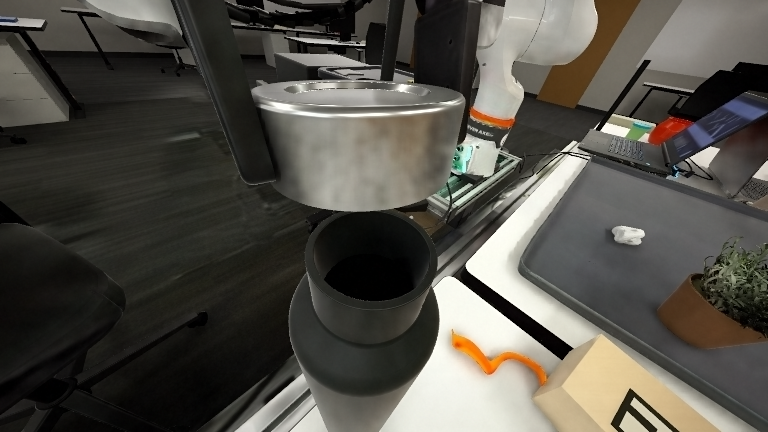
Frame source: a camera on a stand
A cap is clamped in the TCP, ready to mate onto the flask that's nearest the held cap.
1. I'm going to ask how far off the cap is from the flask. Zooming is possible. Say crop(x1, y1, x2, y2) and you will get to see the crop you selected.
crop(120, 0, 490, 370)
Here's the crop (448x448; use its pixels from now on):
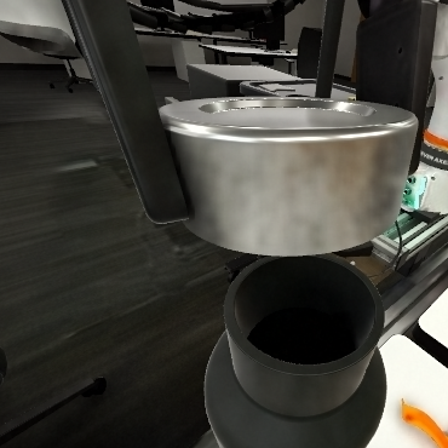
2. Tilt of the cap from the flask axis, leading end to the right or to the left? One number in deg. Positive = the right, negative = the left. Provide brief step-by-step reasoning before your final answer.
Leading end at (293, 199)
20 mm back along its center line: (290, 116)
If it were straight, that would be at (296, 118)
The difference has a component of 6.9 px to the left
At about 4.45 px/mm, that's 6.9 / 4.45 = 1.6 mm
Its tail end leans asin(1.6 / 20) = 5° that way, so its leading end points to the right
So: 5
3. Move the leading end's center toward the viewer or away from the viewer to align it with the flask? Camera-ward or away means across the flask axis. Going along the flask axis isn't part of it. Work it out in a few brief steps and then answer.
Leading end at (293, 199), flask at (306, 299)
Gap along the axis ≈ 27.2 mm
Pushed straight on, it lands at (289, 272)
Its miss has a component of 25.8 px away from the viewer
Scale that way ≈ 2.23 px/mm
Offset = 25.8 / 2.23 = 11.6 mm
So: toward
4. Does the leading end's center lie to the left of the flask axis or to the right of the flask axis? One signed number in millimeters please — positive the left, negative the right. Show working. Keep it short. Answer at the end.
Leading end at (293, 199), flask at (306, 299)
Gap along the axis ≈ 27.2 mm
Pushed straight on, it lands at (289, 272)
Its miss has a component of 18.7 px to the left
Scale that way ≈ 3.12 px/mm
Offset = 18.7 / 3.12 = 6.0 mm
So: 6.0
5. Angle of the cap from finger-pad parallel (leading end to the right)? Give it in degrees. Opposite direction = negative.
0
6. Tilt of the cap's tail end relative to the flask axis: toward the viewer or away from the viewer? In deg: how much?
away, 5 degrees
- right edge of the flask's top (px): (384, 304)
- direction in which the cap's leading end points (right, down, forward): [-0.03, 0.82, 0.58]
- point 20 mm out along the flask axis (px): (312, 247)
